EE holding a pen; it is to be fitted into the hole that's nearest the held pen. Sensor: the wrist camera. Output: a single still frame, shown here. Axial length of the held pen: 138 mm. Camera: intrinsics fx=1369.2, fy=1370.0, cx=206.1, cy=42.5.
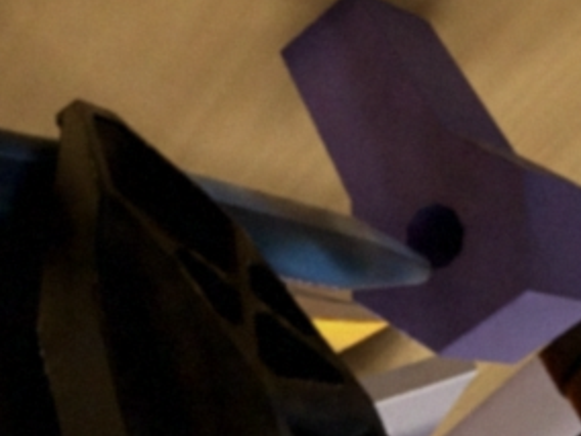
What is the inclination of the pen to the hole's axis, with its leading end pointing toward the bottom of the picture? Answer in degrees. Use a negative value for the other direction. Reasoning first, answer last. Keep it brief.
Leading end at (418, 268)
50 mm back along its center line: (177, 221)
If it were straight, that would be at (183, 222)
The difference has a component of 0.0 px toward the bottom of the picture
At about 9.13 px/mm, that's 0.0 / 9.13 = 0.0 mm
Its rear end leans asin(0.0 / 50) = 0° that way
So: 0

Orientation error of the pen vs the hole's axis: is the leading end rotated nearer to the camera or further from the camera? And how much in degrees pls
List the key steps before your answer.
If it were straight, the pen would be seen about 31° from end-on
It's seen about 32° from end-on
Its rear end leans 32 - 31 = 1° further from the camera, so its leading end points nearer to the camera
So: 1° nearer
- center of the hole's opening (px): (434, 236)
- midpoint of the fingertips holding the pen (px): (42, 149)
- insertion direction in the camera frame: [0.63, 0.22, 0.74]
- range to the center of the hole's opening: 19.5 cm
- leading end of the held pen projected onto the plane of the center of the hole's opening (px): (427, 270)
